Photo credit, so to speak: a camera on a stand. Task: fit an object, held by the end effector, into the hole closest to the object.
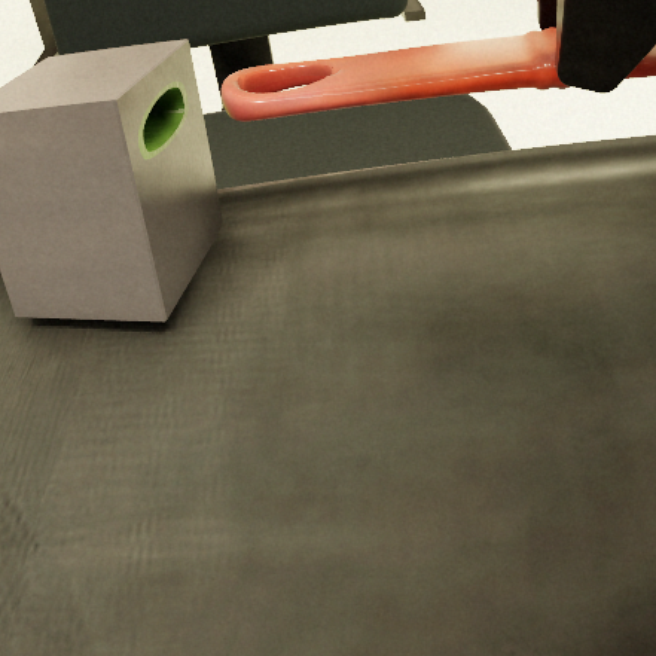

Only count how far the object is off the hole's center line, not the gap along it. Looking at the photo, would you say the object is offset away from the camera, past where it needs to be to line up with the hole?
No

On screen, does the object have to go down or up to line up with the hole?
Down

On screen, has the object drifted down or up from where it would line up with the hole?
Up

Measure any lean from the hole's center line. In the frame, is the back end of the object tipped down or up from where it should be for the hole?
up

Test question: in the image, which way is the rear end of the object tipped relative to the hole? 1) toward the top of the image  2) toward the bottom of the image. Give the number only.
1
